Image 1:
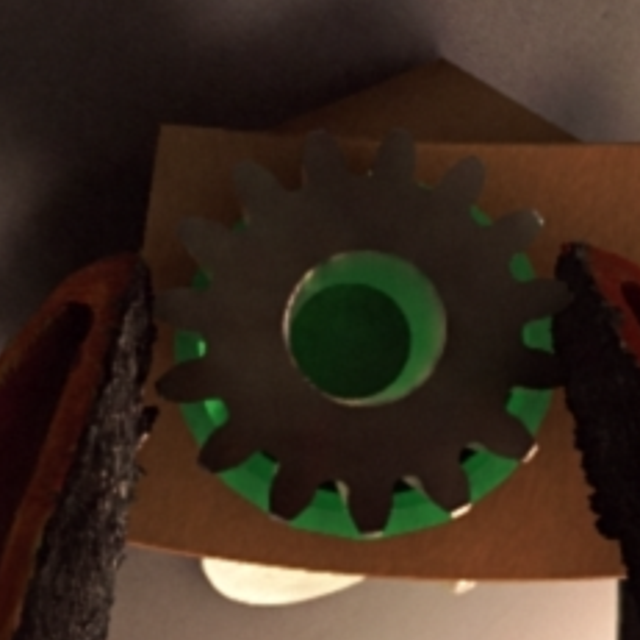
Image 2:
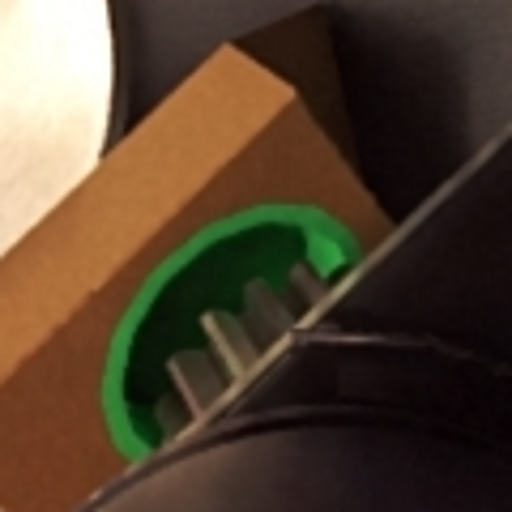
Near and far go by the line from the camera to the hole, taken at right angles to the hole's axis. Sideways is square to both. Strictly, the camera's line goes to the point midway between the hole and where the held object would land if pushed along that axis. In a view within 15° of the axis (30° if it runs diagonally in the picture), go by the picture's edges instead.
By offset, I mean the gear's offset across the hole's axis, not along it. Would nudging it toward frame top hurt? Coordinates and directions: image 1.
Yes

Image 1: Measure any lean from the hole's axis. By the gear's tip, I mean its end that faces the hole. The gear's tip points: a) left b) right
a

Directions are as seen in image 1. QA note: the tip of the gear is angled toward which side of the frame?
Left

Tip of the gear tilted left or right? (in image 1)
Left

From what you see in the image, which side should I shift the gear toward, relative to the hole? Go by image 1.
The right

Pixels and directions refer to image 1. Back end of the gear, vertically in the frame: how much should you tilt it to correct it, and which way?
2°, down

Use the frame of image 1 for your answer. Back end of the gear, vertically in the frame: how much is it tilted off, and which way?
2°, up

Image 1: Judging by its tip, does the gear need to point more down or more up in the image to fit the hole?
up
